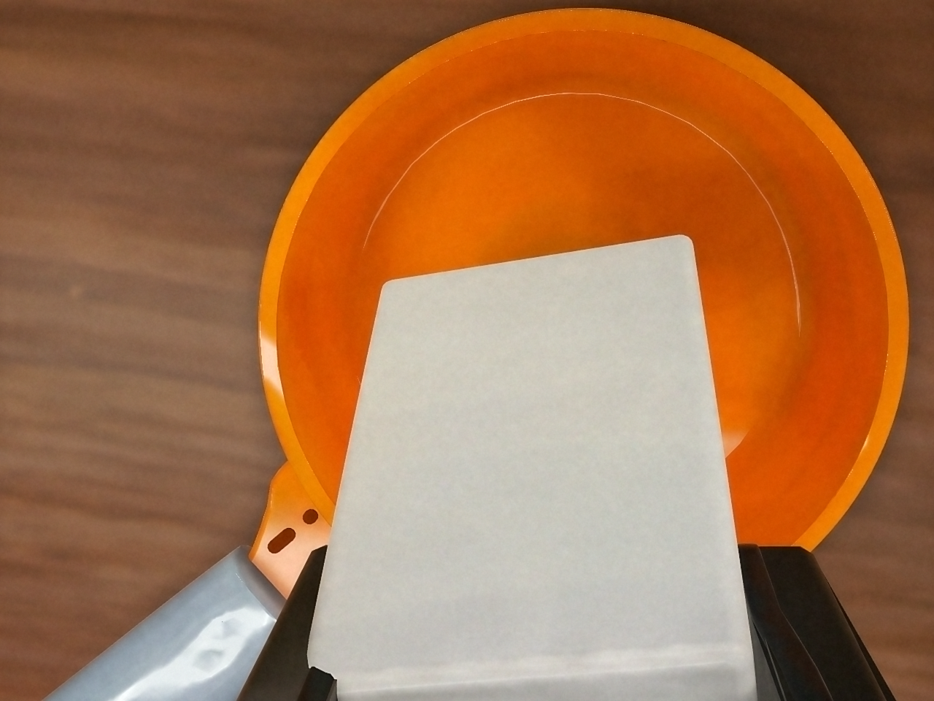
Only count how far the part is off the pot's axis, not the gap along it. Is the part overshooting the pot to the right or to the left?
left

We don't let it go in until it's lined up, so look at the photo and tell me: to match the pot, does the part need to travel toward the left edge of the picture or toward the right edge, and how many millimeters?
Toward the right edge, 2.0 mm

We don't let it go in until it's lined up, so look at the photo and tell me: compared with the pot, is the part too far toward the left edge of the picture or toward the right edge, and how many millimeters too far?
Toward the left edge, 2.0 mm

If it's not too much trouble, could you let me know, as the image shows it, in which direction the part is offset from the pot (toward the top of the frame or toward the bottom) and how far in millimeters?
Toward the bottom of the frame, 0.7 mm

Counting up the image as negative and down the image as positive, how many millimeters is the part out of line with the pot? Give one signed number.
+0.7 mm

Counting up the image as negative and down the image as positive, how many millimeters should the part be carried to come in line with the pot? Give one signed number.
-0.7 mm

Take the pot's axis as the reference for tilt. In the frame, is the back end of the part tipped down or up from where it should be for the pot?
down

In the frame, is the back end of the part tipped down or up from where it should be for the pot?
down
